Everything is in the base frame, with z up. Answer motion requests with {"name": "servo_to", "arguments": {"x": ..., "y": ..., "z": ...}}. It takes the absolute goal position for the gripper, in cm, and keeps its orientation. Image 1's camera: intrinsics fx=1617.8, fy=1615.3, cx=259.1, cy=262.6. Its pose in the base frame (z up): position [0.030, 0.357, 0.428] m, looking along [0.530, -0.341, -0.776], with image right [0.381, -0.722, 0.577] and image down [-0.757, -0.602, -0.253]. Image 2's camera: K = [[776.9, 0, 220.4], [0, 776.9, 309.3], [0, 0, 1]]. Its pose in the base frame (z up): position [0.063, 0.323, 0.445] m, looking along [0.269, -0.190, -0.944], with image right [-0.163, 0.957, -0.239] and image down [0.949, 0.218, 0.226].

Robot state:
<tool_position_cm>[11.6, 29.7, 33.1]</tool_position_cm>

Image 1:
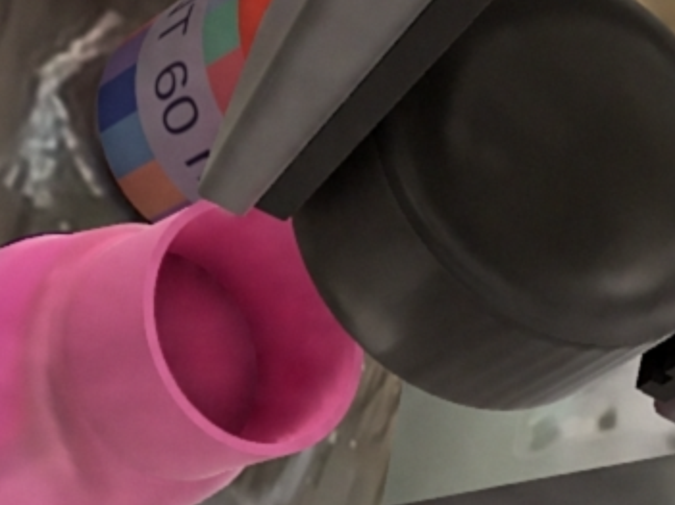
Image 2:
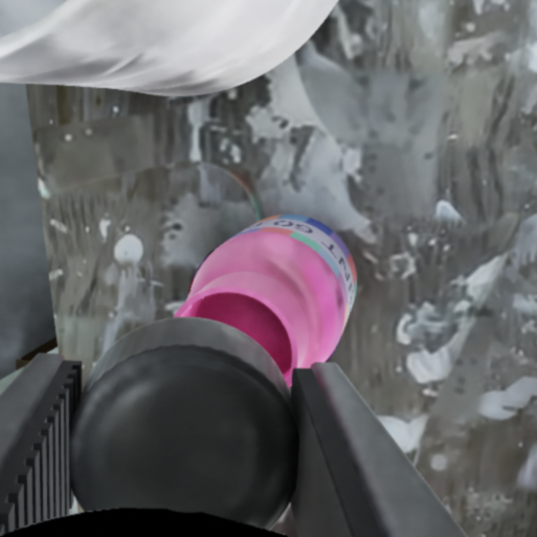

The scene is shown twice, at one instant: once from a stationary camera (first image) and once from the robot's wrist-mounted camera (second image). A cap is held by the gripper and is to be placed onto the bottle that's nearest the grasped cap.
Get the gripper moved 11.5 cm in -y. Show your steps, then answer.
Now at [11.6, 29.7, 33.1]
Move by [0.0, -11.5, 0.0]
x: 11.6 + 0.0 = 11.6
y: 29.7 - 11.5 = 18.2
z: 33.1 + 0.0 = 33.1
Answer: {"name": "servo_to", "arguments": {"x": 11.6, "y": 18.2, "z": 33.1}}
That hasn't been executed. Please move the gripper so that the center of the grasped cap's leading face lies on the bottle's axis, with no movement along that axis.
{"name": "servo_to", "arguments": {"x": 11.4, "y": 29.7, "z": 33.1}}
